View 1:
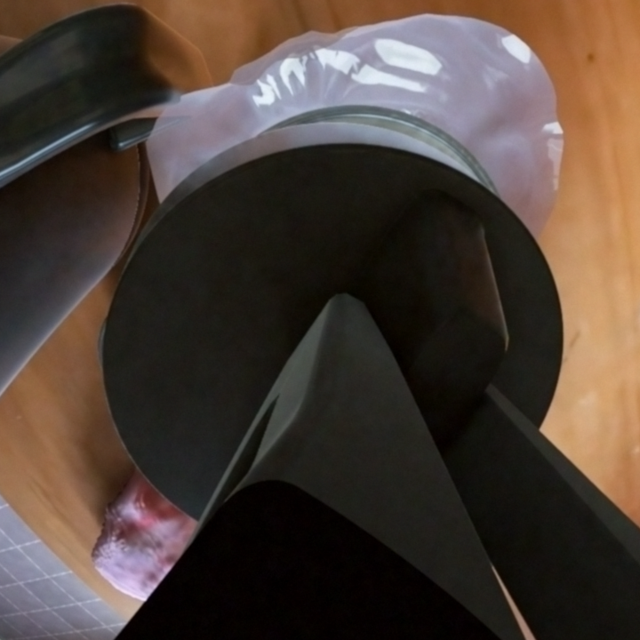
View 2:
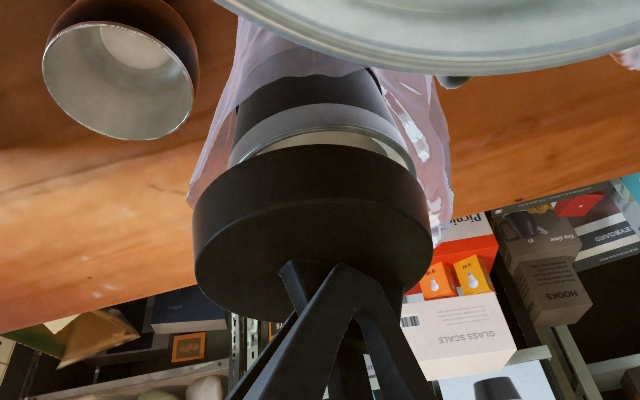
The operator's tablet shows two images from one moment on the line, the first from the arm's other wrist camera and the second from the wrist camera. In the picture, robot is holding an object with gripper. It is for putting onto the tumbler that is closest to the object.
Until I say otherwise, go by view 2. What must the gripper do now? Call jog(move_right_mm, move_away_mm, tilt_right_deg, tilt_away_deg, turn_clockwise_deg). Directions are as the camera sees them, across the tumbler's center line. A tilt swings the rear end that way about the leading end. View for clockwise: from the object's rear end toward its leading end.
jog(4.8, 7.4, 0, 0, 0)
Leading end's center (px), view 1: (332, 344)
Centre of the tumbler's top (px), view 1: (356, 280)
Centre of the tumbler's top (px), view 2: (322, 200)
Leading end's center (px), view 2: (311, 228)
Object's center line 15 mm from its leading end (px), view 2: (315, 268)
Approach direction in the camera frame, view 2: [-0.10, -0.77, 0.63]
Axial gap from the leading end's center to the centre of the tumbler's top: 17 mm
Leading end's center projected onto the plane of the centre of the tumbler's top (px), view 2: (307, 189)
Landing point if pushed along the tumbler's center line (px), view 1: (323, 308)
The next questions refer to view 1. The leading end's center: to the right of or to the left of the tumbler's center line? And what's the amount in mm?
8 mm left
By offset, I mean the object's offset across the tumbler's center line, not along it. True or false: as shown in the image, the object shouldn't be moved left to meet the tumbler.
True
